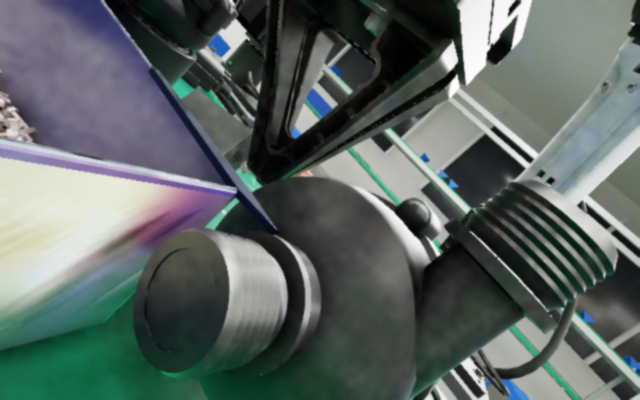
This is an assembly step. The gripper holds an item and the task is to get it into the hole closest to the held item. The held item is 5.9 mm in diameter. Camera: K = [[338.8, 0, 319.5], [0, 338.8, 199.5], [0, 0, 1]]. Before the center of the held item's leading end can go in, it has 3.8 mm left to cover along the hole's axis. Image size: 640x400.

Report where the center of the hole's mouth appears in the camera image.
(238, 155)
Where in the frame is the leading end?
(242, 164)
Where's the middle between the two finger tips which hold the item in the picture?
(262, 174)
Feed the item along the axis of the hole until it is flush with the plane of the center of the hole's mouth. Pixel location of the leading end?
(236, 159)
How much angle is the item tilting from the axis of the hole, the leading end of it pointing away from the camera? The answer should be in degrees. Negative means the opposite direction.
-3
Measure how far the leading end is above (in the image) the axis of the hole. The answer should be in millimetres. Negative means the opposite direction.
-1.6
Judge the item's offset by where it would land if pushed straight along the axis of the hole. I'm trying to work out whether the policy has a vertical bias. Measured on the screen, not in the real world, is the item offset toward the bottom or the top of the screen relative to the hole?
Bottom
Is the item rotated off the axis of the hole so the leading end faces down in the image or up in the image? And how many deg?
Down, 3°
